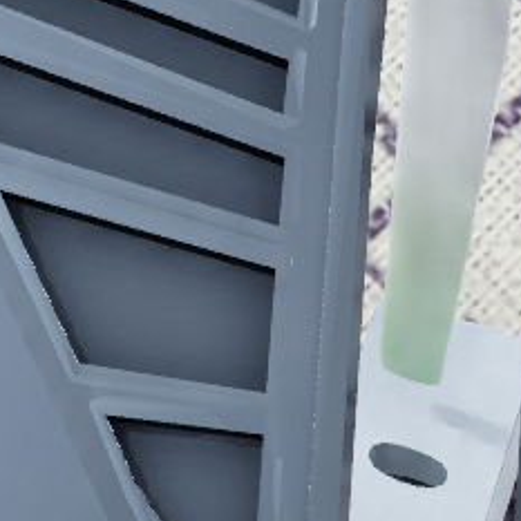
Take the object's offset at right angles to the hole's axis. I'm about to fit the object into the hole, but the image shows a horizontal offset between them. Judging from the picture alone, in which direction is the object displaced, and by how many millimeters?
Right, 0.8 mm.

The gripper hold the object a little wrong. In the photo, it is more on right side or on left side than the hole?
Right side

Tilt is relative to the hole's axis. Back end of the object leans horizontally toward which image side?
Right

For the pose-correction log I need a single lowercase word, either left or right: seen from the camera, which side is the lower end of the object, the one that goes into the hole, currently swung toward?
left

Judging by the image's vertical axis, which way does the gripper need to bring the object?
Down

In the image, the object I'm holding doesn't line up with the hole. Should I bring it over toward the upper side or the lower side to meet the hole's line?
lower
